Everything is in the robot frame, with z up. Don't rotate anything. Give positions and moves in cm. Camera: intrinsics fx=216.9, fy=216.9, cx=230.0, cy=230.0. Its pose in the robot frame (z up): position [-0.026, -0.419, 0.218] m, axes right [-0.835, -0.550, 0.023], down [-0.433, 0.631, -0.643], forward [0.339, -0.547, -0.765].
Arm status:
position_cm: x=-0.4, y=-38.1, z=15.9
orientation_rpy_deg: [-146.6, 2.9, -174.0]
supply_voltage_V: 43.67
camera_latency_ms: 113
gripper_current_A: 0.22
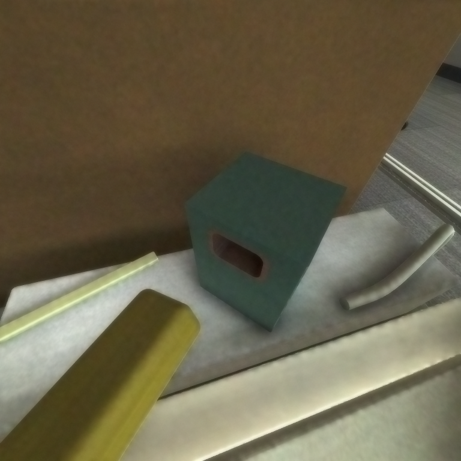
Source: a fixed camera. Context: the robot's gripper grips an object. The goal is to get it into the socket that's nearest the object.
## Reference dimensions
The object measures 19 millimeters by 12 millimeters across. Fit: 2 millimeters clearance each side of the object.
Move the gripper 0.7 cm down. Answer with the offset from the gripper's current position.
x=0.0, y=0.0, z=-0.7
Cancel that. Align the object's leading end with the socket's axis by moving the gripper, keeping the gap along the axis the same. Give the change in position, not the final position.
x=-0.2, y=0.0, z=-1.2
